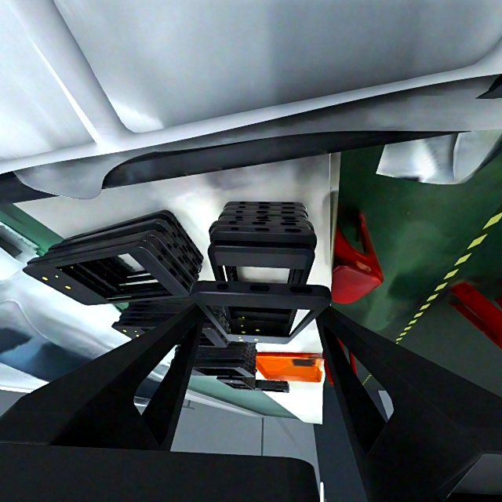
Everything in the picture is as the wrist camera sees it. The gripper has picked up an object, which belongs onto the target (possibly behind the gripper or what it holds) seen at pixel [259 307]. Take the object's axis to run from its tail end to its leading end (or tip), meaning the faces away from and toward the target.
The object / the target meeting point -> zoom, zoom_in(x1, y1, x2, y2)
zoom_in(130, 180, 360, 410)
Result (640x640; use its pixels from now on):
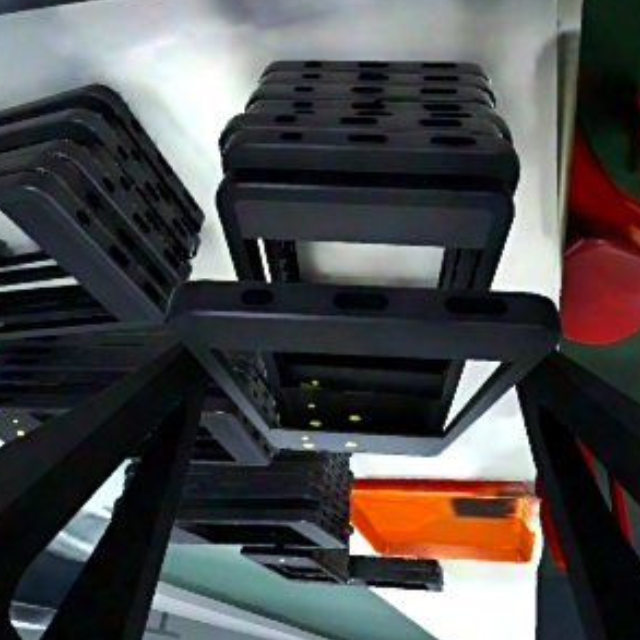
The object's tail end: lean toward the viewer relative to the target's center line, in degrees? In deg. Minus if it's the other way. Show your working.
If it were straight, the object would be seen about 66° from end-on
It's seen about 77° from end-on
Its tail end leans 77 - 66 = 11° away from the viewer, so its leading end points toward the viewer
Answer: -11
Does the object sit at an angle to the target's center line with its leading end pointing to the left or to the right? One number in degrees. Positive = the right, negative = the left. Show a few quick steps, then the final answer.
Leading end at [357, 393]
10 mm back along its center line: [356, 426]
If it were straight, that would be at [355, 424]
The difference has a component of 1.0 px to the right
At about 3.21 px/mm, that's 1.0 / 3.21 = 0.3 mm
Its tail end leans asin(0.3 / 10) = 2° that way, so its leading end points to the left
Answer: -2
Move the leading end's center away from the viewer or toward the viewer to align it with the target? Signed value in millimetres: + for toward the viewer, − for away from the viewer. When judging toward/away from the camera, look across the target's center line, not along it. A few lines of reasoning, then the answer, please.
Leading end at [357, 393], target at [359, 355]
Gap along the axis ≈ 15.9 mm
Pushed straight on, it lands at [359, 348]
Its miss has a component of 7.2 px toward the viewer
Scale that way ≈ 1.39 px/mm
Offset = 7.2 / 1.39 = 5.2 mm
Answer: -5.2
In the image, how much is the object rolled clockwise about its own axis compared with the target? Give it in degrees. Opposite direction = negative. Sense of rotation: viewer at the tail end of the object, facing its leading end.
1
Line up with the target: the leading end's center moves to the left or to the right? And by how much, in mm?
Right, 0.2 mm
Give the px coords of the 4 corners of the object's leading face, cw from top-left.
[162, 276], [569, 291], [437, 440], [275, 431]
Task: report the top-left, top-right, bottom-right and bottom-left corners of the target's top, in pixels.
[205, 182], [525, 193], [439, 445], [281, 432]
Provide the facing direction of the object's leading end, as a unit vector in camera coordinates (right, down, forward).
[0.05, -0.81, 0.59]
